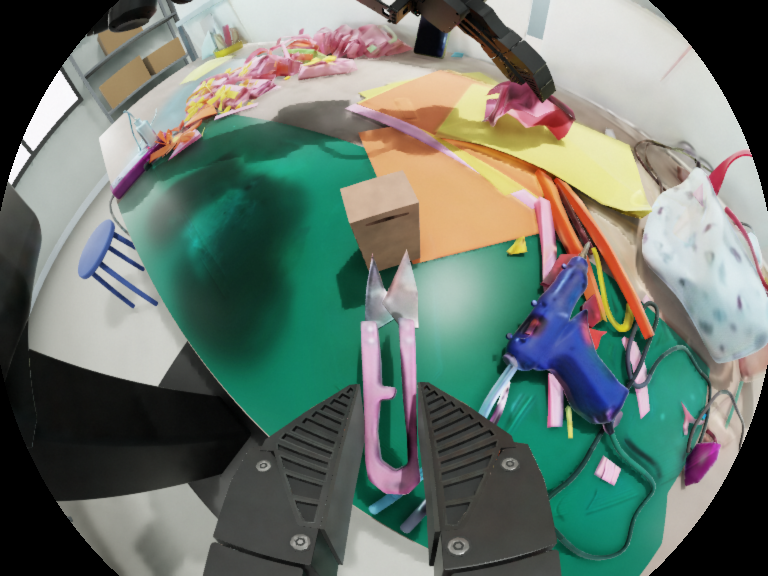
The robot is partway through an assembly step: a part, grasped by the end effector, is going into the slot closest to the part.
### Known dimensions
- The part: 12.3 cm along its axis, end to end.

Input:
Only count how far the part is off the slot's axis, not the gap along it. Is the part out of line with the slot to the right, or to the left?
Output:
left
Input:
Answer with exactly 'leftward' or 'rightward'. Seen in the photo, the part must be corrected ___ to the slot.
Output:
rightward
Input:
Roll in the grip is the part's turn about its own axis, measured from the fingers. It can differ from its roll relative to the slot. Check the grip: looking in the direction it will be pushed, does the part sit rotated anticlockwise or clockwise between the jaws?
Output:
It sits rotated anticlockwise between the jaws.
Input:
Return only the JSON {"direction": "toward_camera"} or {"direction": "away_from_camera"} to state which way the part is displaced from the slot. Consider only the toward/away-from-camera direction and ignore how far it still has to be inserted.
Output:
{"direction": "toward_camera"}
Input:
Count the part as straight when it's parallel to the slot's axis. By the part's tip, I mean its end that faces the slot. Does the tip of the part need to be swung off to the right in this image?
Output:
No.
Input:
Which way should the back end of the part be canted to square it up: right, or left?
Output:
It should be canted right.
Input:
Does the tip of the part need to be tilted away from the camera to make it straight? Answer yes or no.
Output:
no
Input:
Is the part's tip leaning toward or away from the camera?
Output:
It's leaning away from the camera.
